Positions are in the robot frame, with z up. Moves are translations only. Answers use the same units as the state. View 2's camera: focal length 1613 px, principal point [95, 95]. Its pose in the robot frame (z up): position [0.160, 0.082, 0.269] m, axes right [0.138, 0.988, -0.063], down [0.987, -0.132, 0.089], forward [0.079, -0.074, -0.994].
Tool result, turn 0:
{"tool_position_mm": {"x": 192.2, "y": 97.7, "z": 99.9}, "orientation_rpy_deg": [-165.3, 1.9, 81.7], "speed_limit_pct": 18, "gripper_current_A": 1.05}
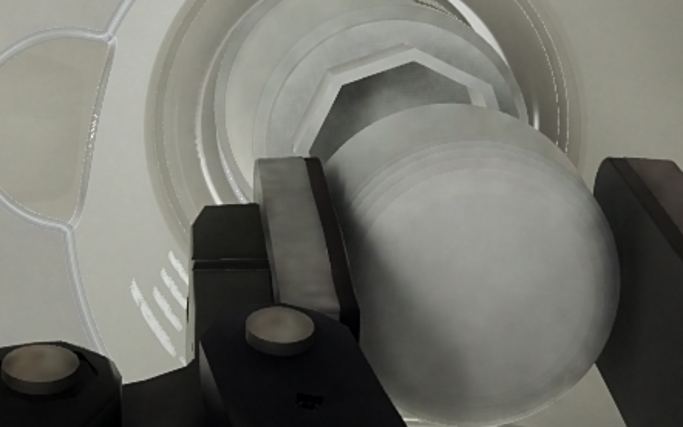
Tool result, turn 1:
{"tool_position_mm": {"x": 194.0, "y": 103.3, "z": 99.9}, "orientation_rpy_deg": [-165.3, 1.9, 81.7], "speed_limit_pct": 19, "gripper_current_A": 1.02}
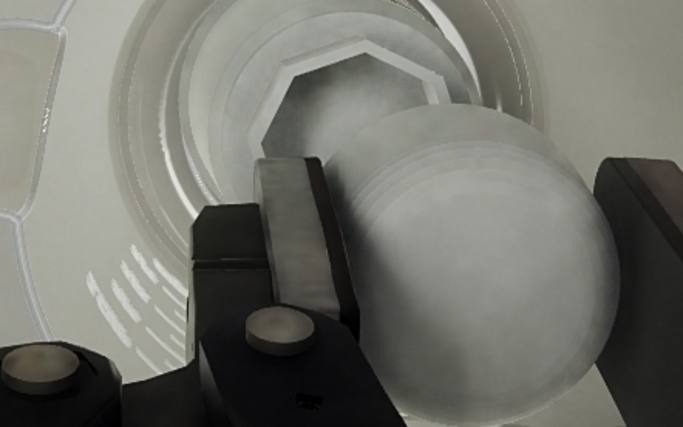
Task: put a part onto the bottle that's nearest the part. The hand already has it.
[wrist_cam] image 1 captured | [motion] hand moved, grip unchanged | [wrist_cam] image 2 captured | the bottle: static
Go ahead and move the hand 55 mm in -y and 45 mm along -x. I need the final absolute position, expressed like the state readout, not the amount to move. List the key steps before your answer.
Now at {"x": 194.0, "y": 103.3, "z": 99.9}
Move by {"x": -45.0, "y": -55.0, "z": 0.0}
x: 194.0 - 45.0 = 149.0
y: 103.3 - 55.0 = 48.3
z: 99.9 + 0.0 = 99.9
Answer: {"x": 149.0, "y": 48.3, "z": 99.9}
